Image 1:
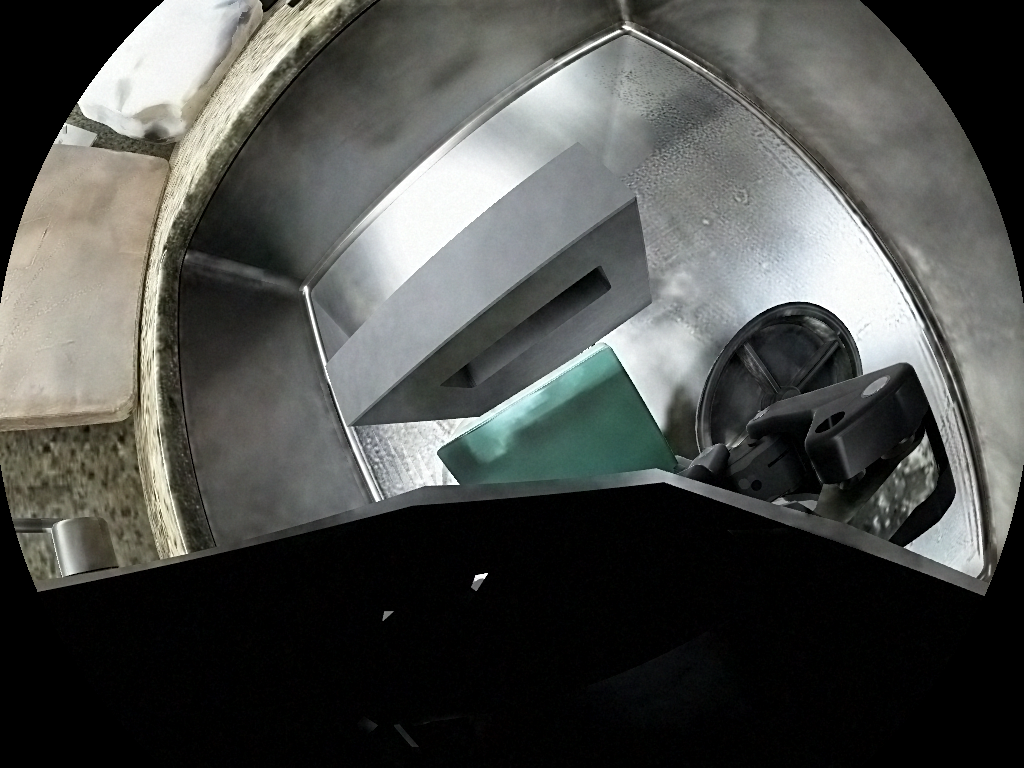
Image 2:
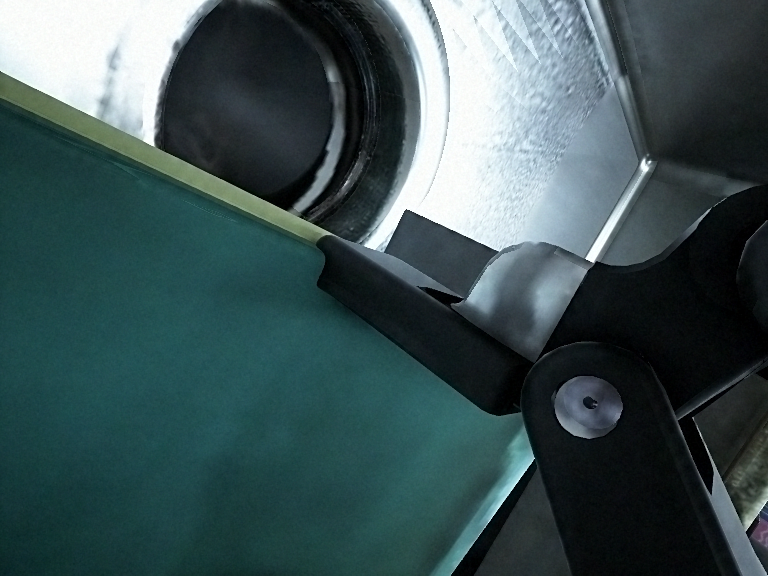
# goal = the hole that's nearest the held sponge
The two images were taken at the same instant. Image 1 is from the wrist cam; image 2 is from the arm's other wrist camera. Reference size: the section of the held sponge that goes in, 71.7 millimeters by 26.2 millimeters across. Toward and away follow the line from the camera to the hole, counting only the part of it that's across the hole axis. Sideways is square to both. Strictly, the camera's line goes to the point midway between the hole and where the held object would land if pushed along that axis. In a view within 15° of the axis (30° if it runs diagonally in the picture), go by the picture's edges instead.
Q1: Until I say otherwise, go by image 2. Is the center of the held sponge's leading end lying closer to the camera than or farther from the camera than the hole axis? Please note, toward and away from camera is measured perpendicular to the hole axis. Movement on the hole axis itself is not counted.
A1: closer
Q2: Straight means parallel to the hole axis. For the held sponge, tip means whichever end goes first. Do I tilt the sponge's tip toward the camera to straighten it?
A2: No.
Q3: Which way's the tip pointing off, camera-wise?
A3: Toward the camera.
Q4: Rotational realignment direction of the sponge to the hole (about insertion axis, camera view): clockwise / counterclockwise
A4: counterclockwise
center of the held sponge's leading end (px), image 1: (520, 393)
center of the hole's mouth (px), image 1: (528, 334)
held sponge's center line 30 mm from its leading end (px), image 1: (564, 459)
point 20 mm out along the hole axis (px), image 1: (555, 379)
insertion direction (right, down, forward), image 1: [-0.49, -0.84, 0.25]
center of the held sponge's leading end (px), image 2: (483, 457)
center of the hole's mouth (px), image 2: (477, 476)
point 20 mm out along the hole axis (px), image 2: (446, 487)
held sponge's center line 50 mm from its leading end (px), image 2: (330, 424)
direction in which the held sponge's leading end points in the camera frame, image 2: [0.77, 0.34, 0.54]
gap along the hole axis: 17.9 mm
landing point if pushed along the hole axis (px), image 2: (508, 450)
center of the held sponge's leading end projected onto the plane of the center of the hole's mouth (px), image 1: (496, 353)
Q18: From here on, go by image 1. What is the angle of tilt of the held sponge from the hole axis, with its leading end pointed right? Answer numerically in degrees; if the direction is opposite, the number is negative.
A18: -2.8
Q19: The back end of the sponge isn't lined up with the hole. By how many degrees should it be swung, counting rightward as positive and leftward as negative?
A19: -2.8°
